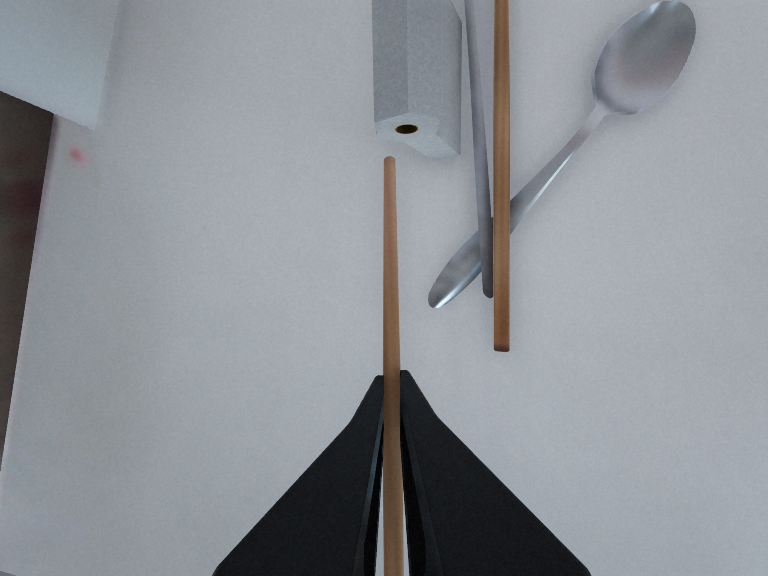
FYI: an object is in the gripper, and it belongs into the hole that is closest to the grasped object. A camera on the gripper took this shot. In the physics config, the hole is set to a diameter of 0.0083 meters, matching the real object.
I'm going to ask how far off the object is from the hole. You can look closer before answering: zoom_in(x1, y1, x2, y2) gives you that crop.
zoom_in(310, 90, 470, 250)
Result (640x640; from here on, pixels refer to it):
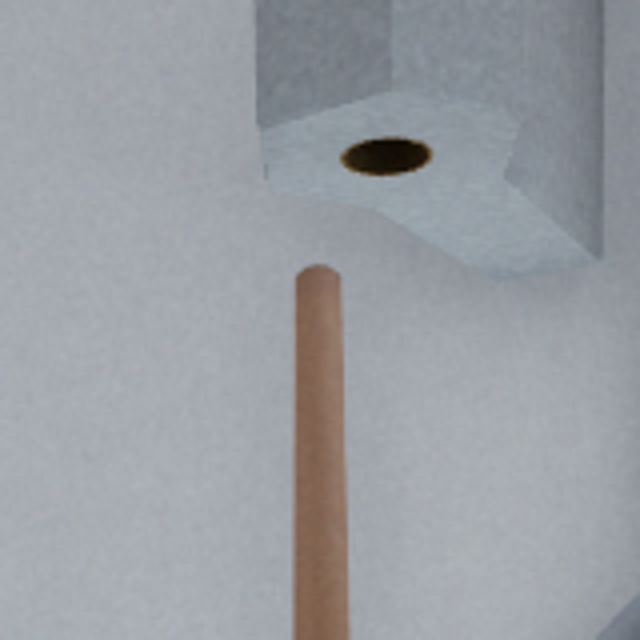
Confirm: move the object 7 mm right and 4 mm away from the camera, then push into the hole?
No. Swing the object's back end 7° away from the camera, pivoting on its leading end. Then make that move, and slide it straight in.
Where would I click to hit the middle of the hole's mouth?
[386, 157]
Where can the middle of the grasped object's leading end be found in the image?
[317, 272]
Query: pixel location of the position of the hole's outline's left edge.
[343, 159]
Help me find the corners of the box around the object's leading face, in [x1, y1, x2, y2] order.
[293, 260, 342, 282]
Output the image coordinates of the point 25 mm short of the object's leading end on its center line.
[320, 532]
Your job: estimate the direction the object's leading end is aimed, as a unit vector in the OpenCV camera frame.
[-0.01, -1.00, 0.01]
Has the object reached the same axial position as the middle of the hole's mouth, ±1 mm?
No
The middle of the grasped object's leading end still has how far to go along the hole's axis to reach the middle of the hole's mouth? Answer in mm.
12 mm
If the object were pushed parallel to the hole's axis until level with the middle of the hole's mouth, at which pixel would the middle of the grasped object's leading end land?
[316, 141]
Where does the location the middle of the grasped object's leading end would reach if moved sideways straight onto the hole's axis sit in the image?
[387, 283]
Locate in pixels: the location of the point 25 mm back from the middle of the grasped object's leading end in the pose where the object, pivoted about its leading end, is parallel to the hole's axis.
[321, 537]
